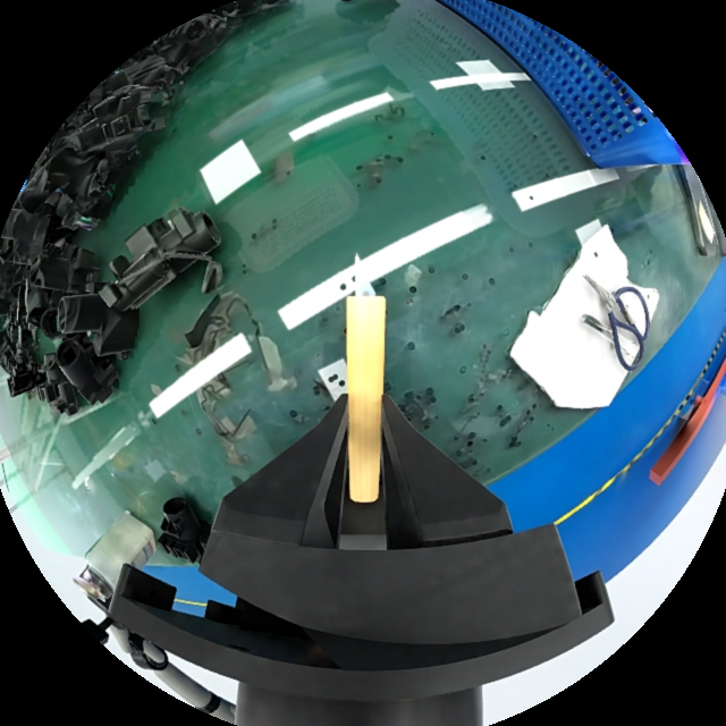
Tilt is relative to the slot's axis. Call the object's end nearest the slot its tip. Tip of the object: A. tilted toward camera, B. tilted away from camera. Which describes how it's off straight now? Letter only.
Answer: A
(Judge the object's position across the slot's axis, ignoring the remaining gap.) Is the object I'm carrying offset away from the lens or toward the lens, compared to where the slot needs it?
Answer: It's offset toward the lens.
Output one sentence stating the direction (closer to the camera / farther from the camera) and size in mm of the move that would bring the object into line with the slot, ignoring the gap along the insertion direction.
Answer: Move it 2 mm farther from the camera.
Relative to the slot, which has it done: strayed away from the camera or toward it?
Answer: toward
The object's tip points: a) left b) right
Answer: a
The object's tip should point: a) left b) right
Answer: b
